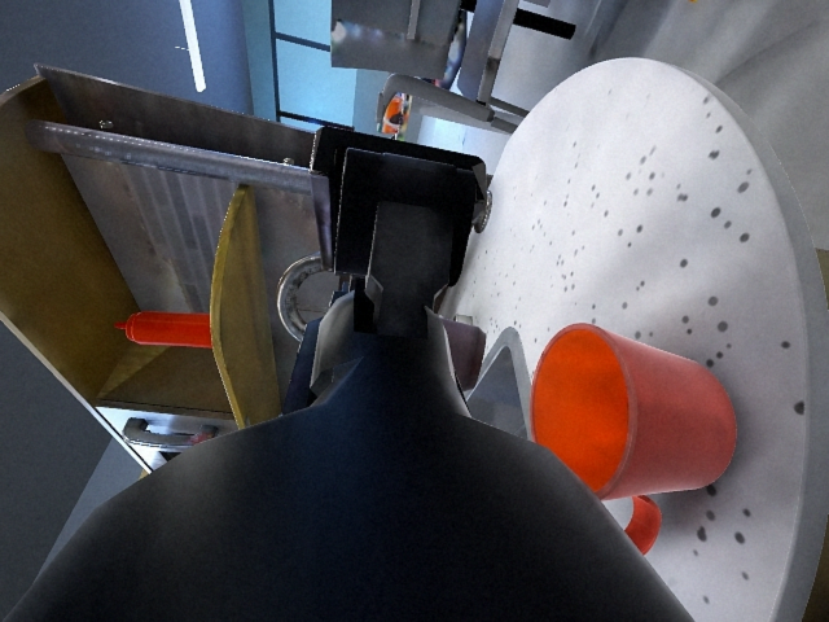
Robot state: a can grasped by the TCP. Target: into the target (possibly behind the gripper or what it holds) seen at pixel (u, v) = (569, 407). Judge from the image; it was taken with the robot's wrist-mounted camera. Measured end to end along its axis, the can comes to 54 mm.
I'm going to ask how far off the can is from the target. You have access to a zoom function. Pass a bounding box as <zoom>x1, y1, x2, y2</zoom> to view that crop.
<zoom>320, 210, 670, 560</zoom>
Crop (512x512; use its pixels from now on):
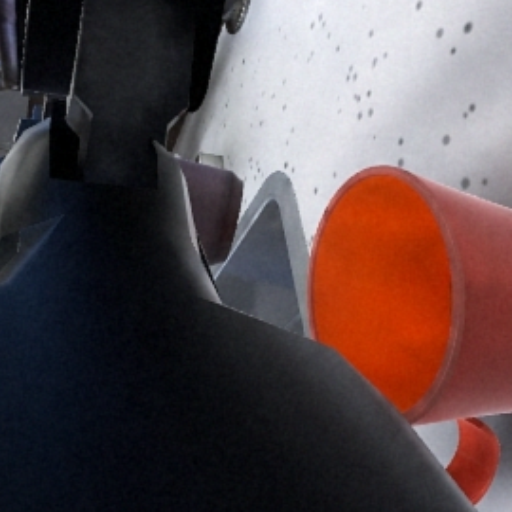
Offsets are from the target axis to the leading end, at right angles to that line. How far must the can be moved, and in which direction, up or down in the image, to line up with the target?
12.5 mm down
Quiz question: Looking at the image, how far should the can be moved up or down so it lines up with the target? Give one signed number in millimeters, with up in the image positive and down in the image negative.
-12.5 mm
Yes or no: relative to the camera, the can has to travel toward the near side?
Yes
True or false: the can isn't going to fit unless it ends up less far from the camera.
True
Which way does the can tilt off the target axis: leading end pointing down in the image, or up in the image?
down
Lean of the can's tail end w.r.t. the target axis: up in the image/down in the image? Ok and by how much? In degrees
up, 7 degrees
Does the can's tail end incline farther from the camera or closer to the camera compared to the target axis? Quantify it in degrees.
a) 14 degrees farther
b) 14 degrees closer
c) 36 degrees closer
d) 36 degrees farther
a
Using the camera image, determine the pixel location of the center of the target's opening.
x=365, y=288
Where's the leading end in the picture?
x=233, y=221
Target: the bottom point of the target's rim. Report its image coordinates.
x=358, y=410
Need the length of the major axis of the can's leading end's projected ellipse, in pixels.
88 px
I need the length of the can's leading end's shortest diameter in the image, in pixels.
8 px
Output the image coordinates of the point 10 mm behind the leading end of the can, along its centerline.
x=199, y=212
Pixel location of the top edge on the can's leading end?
x=243, y=179
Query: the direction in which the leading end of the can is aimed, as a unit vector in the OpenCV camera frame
[0.97, 0.23, -0.11]
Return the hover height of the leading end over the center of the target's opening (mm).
22.8 mm
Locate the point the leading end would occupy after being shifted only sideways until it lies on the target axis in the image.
x=273, y=277
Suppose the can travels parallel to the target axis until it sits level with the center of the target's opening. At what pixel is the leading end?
x=308, y=231
